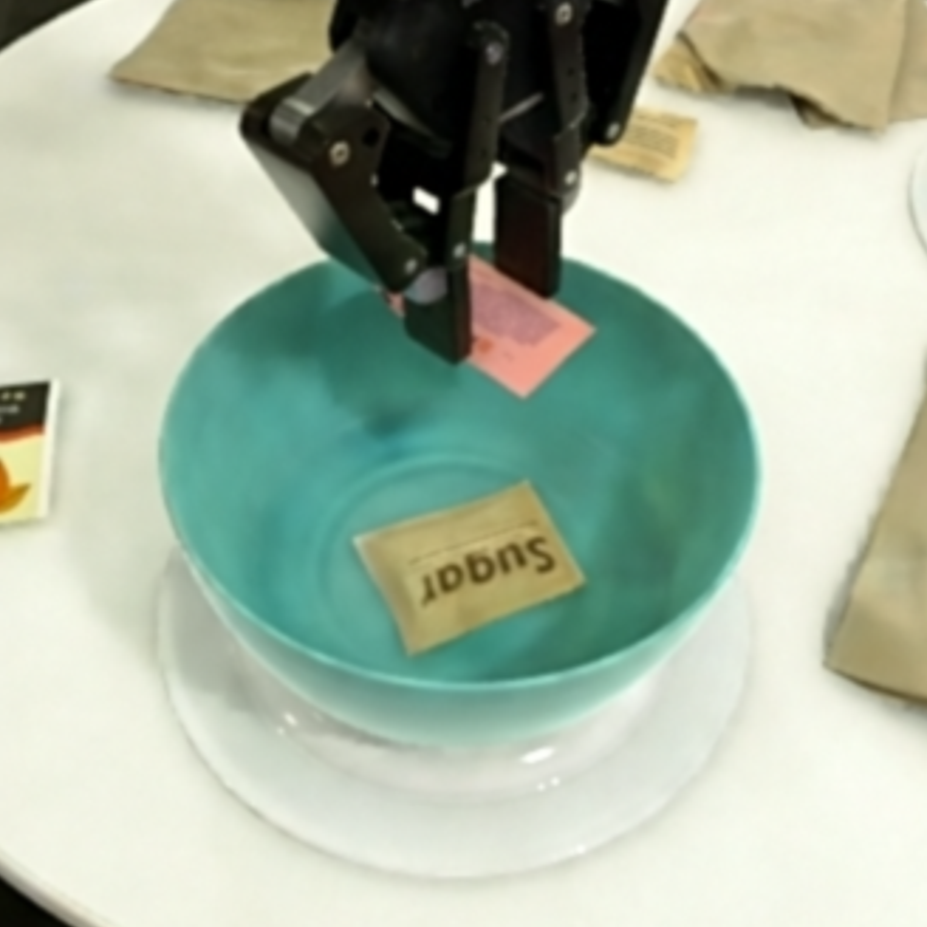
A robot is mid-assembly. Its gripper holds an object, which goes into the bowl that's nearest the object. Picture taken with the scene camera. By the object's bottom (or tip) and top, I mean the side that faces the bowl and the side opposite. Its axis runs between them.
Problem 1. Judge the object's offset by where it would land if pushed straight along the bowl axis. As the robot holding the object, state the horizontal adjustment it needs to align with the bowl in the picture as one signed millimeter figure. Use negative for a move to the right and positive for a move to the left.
+5.2 mm
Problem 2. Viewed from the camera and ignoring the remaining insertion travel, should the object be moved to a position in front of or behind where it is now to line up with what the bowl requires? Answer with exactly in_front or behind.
in_front
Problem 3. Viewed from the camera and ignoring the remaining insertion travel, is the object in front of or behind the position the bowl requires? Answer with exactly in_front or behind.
behind
